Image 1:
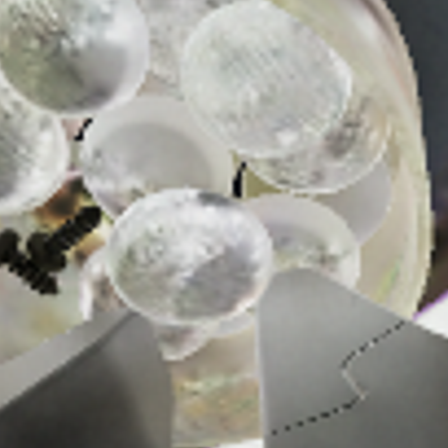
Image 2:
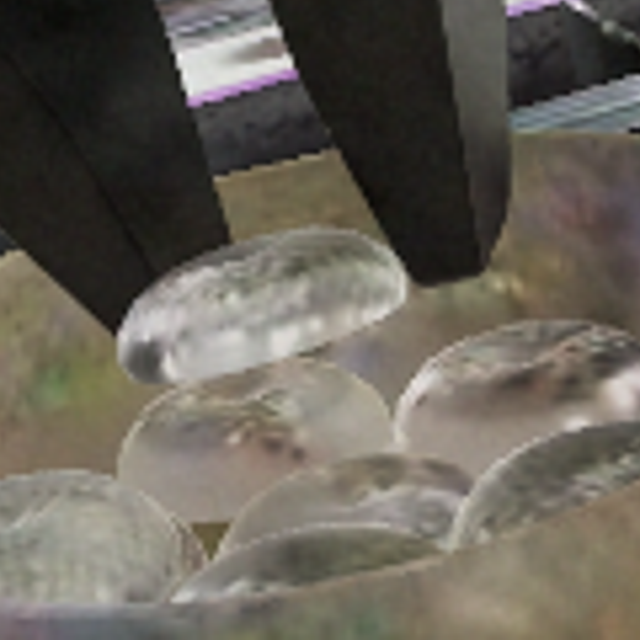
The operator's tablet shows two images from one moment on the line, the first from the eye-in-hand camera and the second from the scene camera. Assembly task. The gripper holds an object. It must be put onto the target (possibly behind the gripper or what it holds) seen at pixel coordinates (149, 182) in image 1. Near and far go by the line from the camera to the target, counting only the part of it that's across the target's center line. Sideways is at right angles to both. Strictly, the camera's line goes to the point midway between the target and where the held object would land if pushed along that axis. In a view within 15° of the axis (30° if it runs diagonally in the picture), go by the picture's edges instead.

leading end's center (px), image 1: (188, 253)
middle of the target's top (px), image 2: (349, 492)
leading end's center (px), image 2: (267, 332)
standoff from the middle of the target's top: 6.9 mm
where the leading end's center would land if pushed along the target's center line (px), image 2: (297, 455)
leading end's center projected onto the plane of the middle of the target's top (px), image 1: (201, 216)
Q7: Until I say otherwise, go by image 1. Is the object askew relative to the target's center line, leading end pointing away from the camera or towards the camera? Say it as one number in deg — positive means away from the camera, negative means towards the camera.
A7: -3
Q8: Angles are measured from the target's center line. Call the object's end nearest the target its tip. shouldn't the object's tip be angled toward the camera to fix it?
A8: no
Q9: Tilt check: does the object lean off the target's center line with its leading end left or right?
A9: left
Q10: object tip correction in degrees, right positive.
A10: 11
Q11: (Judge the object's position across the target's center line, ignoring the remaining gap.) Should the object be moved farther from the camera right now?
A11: No
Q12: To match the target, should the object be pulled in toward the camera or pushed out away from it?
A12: Pulled in
